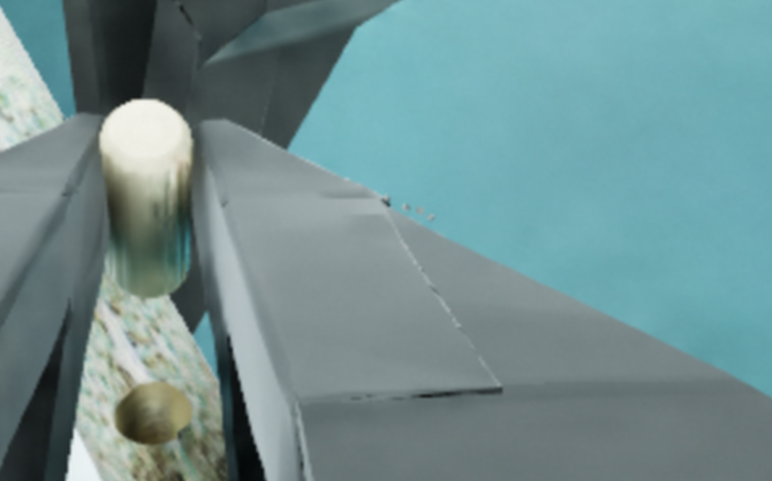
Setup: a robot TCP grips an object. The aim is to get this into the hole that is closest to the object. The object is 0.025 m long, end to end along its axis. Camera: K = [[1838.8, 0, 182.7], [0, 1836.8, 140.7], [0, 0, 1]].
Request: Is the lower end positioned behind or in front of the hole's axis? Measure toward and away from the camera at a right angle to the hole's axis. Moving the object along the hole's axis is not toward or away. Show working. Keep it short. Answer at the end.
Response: Lower end at [147, 272], hole at [153, 412]
Gap along the axis ≈ 15.3 mm
Pushed straight in, it lands at [152, 380]
Its miss has a component of 32.0 px away from the viewer
Scale that way ≈ 7.44 px/mm
Offset = 32.0 / 7.44 = 4.3 mm
So: behind

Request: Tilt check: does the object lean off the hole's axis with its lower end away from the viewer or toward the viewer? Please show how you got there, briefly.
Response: If it were straight, the object would be seen about 46° from end-on
It's seen about 30° from end-on
Its back end leans 46 - 30 = 16° toward the viewer, so its lower end points away from the viewer
So: away

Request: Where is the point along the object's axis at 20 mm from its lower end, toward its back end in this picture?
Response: [146, 156]

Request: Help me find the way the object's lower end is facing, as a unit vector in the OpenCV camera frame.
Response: [-0.01, 0.57, 0.82]

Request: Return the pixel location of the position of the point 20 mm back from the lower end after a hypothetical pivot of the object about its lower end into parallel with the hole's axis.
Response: [140, 112]

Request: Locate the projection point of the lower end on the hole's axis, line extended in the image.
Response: [148, 304]
